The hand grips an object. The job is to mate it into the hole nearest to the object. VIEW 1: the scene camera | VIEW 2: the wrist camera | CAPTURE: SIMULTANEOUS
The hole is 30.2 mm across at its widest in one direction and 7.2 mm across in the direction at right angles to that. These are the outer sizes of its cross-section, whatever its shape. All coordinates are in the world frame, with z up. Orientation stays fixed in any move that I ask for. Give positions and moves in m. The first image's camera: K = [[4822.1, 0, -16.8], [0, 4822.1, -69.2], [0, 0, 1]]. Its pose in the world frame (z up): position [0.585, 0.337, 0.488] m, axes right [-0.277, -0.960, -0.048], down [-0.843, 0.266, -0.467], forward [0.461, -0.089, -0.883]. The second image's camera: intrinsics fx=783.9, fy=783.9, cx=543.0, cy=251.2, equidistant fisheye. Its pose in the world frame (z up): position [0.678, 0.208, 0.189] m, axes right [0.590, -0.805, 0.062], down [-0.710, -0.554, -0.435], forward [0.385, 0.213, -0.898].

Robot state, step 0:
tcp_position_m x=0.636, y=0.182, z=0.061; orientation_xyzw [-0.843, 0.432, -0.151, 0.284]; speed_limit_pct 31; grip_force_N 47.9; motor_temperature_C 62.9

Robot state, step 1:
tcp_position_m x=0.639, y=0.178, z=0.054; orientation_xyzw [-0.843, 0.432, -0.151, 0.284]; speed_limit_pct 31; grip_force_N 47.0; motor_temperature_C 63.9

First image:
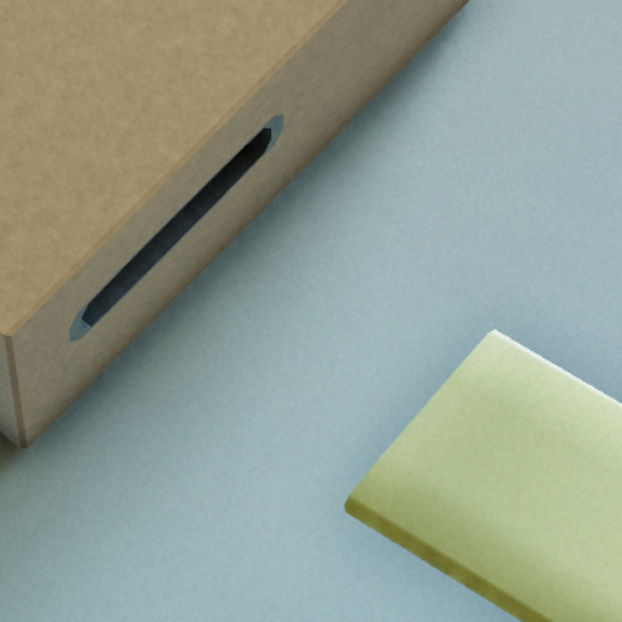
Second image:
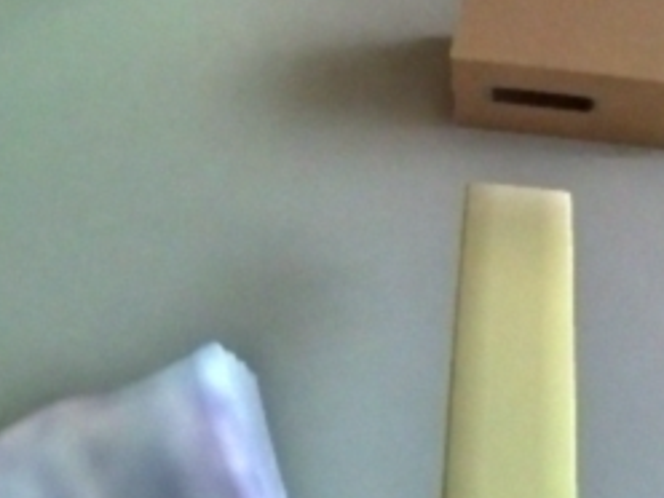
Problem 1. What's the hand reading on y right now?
0.178

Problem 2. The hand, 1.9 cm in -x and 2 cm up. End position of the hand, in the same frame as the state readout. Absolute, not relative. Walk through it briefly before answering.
Now at x=0.639, y=0.178, z=0.054
Move by x=-0.019, y=0.000, z=0.020
x: 0.639 - 0.019 = 0.620
y: 0.178 + 0.000 = 0.178
z: 0.054 + 0.020 = 0.074
Answer: x=0.620, y=0.178, z=0.074

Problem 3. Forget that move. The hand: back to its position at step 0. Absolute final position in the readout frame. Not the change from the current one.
x=0.636, y=0.182, z=0.061
